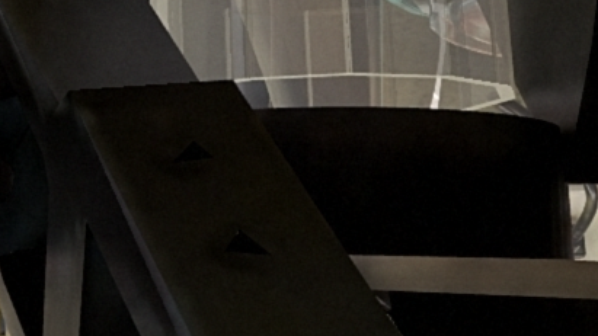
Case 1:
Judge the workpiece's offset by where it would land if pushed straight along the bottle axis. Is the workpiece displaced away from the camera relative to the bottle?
No
